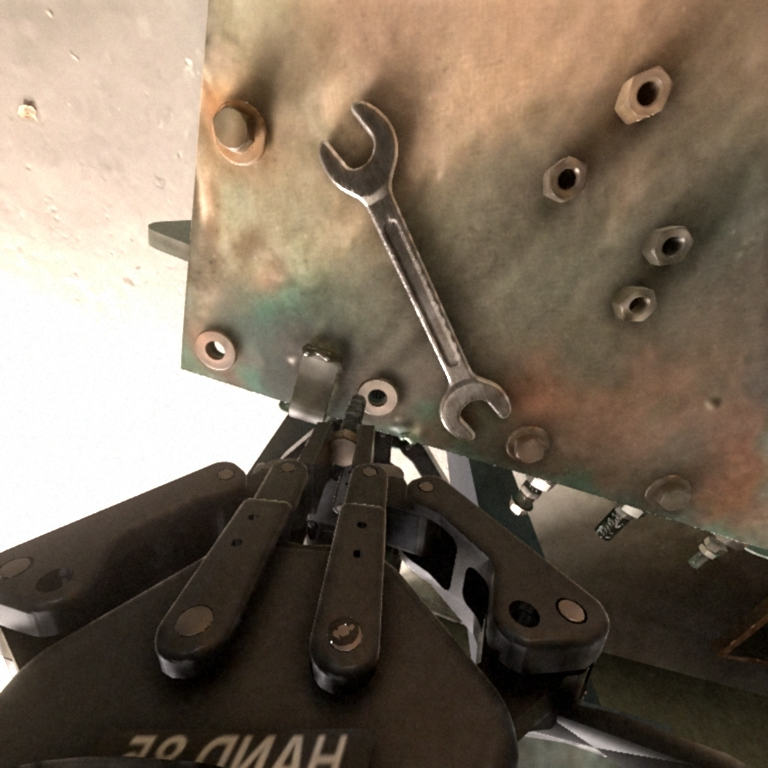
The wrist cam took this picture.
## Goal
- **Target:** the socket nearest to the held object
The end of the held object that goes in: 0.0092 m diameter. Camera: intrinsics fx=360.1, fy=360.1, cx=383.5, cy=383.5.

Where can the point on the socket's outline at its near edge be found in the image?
(380, 389)
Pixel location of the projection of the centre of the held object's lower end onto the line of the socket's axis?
(376, 403)
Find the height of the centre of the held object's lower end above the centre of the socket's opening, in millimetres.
7.0
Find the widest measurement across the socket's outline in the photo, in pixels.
20
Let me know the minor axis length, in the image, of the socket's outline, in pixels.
18
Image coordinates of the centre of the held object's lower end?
(358, 401)
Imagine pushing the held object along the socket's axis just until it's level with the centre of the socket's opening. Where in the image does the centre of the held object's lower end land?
(360, 395)
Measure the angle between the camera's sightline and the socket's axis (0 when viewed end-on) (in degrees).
27
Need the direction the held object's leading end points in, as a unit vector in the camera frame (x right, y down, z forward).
[0.08, -0.43, 0.90]
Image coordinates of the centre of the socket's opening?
(377, 398)
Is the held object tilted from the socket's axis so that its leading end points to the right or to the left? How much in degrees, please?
1° left
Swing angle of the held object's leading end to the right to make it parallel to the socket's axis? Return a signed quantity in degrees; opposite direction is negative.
+1
